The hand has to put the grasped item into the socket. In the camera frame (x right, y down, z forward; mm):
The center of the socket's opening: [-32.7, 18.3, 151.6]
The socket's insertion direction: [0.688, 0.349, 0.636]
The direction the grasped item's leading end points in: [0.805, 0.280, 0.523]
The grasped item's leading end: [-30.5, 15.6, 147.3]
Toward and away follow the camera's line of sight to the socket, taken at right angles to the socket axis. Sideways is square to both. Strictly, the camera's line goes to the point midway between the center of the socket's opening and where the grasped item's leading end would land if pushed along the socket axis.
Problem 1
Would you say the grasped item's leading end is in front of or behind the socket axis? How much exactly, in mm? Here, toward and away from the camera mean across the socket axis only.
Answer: 4 mm in front
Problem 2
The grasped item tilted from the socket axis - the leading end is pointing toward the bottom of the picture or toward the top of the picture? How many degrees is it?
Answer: 5° up
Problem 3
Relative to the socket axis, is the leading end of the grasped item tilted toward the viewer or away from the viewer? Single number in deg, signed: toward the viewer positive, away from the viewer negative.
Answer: 9
